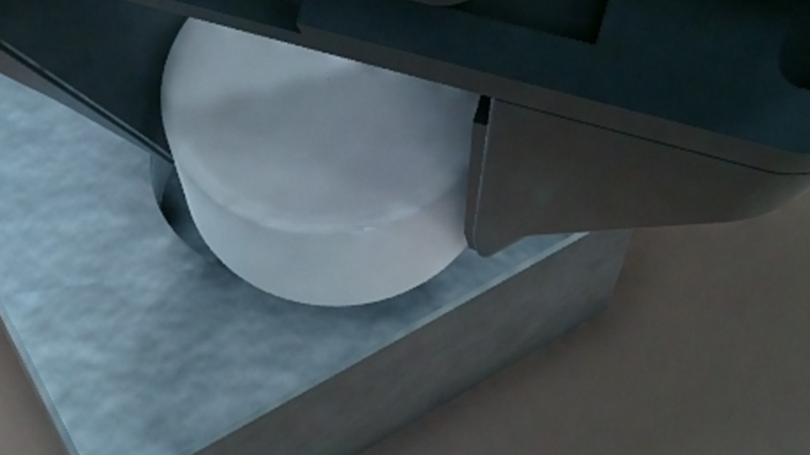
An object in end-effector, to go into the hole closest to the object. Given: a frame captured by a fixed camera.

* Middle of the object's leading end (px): [338, 162]
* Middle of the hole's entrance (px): [301, 153]
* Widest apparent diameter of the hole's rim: 303 px
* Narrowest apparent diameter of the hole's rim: 241 px
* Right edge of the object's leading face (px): [494, 153]
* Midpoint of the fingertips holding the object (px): [331, 158]
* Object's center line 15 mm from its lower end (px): [331, 99]
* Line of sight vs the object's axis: 29 degrees
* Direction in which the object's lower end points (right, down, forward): [0.08, 0.50, 0.86]
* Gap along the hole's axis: 8.6 mm
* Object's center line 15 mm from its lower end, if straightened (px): [337, 85]
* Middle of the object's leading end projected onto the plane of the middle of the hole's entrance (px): [339, 201]

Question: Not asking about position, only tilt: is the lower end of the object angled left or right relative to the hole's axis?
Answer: Right

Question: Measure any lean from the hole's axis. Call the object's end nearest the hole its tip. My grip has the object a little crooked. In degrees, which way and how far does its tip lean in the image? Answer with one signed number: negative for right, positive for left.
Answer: -3°

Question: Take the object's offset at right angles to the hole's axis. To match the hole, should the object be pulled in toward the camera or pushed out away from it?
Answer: Pushed out

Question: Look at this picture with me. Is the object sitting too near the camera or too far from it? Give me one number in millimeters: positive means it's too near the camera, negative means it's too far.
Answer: +8.1 mm

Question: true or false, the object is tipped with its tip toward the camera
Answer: false
